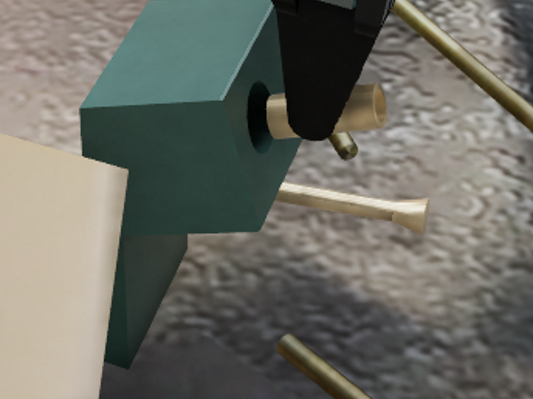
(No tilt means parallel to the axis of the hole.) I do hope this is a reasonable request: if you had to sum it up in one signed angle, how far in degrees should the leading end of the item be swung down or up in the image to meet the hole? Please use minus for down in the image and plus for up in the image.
+3°
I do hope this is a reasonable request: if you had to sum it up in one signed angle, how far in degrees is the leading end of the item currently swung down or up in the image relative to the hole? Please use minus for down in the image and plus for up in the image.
-3°
